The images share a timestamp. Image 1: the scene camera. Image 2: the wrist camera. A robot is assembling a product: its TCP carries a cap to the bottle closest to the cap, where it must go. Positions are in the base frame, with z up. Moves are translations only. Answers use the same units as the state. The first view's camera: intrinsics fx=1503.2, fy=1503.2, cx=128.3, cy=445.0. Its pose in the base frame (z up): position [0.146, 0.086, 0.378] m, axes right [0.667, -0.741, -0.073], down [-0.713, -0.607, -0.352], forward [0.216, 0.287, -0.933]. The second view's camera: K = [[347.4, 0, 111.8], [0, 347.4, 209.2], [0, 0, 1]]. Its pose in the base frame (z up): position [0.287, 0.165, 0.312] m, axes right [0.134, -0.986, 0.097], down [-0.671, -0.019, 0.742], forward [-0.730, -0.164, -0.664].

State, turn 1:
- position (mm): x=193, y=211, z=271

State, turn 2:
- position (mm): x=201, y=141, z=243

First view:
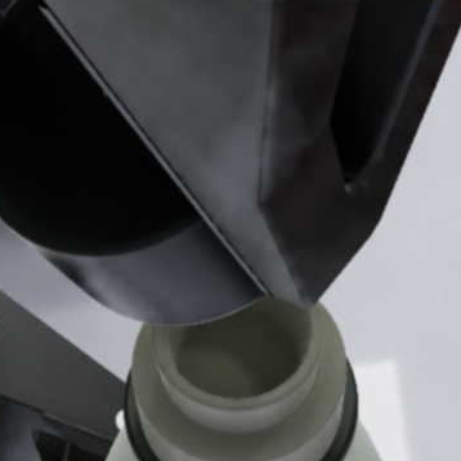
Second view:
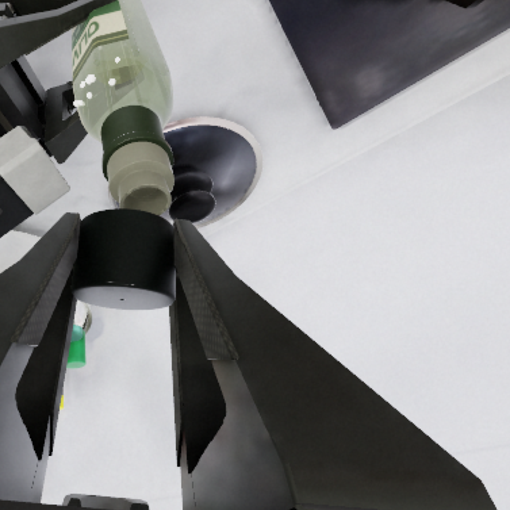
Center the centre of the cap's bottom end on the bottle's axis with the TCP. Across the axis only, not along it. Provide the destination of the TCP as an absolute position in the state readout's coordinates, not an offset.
x=197, y=131, z=243
